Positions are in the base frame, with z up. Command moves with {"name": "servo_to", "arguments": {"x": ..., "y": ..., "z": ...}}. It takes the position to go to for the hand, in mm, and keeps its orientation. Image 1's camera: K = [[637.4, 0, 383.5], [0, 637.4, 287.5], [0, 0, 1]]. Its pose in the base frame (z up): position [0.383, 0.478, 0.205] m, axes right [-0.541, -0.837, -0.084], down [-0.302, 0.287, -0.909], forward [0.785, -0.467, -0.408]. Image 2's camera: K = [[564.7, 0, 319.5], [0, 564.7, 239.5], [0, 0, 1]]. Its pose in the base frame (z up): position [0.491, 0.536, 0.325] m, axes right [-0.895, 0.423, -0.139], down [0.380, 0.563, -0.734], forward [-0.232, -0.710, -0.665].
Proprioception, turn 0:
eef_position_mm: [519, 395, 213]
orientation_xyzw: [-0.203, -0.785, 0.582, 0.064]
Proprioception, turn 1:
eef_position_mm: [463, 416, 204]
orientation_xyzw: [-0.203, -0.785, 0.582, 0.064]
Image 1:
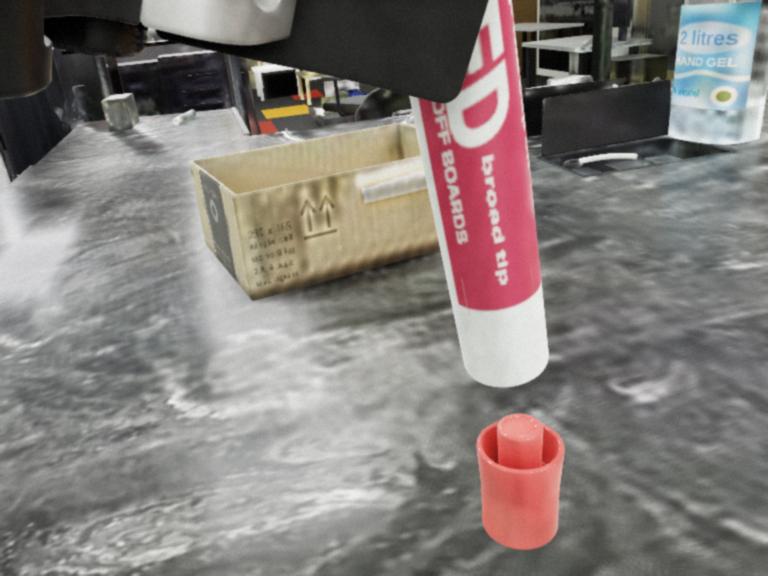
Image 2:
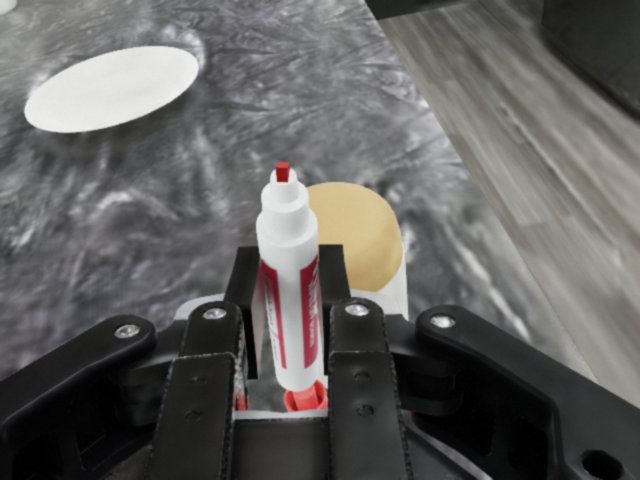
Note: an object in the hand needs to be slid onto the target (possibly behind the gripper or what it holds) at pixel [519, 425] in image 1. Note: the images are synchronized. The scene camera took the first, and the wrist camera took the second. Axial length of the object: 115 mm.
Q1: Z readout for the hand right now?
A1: 204
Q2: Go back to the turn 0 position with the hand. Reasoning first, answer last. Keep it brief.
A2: Now at [463, 416, 204]
Move by [56, -21, 9]
x: 463 + 56 = 519
y: 416 - 21 = 395
z: 204 + 9 = 213
Final answer: {"name": "servo_to", "arguments": {"x": 519, "y": 395, "z": 213}}
